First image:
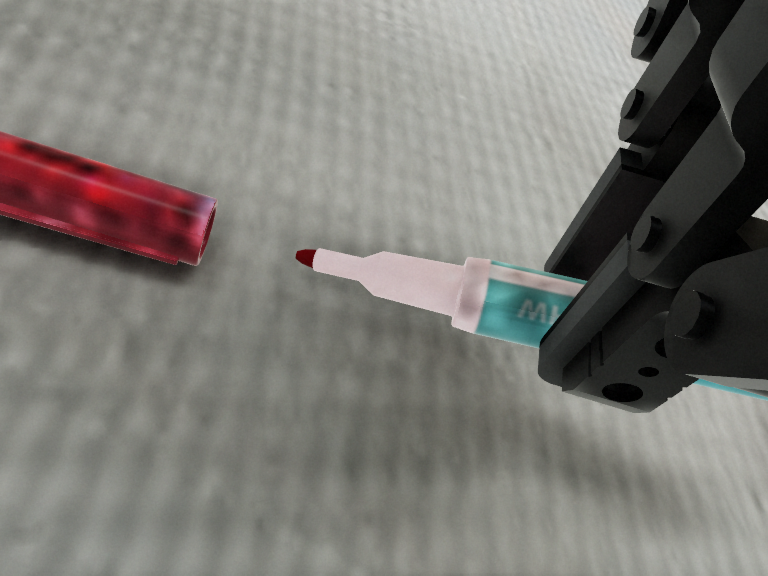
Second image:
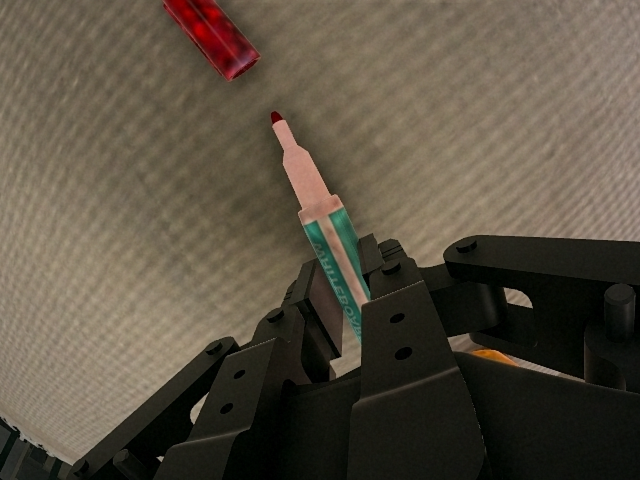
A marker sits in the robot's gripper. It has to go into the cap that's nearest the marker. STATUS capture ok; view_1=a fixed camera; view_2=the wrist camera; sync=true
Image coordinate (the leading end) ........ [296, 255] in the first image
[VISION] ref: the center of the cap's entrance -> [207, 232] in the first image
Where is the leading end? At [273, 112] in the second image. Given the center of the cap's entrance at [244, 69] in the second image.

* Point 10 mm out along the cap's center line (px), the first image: [252, 246]
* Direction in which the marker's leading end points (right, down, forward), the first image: [-0.97, -0.22, 0.10]
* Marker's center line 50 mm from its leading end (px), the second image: [332, 235]
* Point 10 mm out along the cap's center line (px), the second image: [261, 89]
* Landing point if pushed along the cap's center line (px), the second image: [240, 71]
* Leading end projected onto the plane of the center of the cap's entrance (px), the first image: [208, 227]
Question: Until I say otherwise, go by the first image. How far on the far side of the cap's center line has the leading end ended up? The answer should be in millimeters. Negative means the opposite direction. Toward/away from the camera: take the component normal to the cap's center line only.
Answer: -4
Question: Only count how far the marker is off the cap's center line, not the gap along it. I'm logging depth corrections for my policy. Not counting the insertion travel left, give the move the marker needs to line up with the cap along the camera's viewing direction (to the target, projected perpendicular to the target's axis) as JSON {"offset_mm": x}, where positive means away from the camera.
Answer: {"offset_mm": 4}
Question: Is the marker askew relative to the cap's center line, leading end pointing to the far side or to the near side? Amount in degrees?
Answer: Far side, 21 deg
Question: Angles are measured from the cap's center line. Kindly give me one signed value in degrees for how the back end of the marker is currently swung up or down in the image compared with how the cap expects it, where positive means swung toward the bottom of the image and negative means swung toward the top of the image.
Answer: -4°
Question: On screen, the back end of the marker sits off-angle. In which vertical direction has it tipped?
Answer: Up
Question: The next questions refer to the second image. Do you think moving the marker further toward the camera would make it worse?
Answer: Yes
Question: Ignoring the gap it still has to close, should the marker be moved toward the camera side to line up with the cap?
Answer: No
